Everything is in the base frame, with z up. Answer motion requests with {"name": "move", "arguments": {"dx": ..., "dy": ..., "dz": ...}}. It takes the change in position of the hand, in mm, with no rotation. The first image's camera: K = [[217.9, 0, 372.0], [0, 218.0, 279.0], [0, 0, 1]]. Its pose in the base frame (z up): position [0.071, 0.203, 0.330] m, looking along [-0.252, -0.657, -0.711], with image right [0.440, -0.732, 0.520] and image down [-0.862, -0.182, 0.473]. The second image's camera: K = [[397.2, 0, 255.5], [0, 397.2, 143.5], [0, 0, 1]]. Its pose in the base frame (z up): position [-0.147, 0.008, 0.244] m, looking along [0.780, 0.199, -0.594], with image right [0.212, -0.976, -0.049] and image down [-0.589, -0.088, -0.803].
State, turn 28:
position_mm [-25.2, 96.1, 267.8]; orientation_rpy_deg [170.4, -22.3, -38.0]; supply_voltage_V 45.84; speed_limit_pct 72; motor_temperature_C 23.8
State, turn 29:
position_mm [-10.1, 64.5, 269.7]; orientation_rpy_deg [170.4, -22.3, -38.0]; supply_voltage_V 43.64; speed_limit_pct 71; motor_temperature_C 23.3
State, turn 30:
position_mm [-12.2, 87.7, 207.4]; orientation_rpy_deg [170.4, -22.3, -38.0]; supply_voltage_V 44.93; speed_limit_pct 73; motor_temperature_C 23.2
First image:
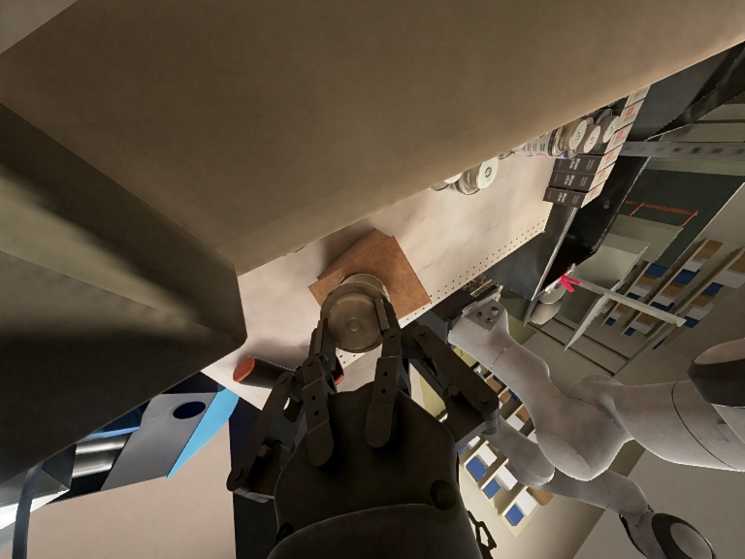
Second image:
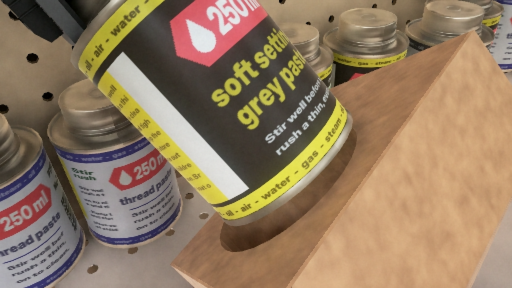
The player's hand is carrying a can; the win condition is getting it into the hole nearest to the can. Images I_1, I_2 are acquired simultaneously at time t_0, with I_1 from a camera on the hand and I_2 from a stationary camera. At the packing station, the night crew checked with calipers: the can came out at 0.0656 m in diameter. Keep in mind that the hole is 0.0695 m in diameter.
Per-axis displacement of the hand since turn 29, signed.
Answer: [-2.1, 23.2, -62.3]
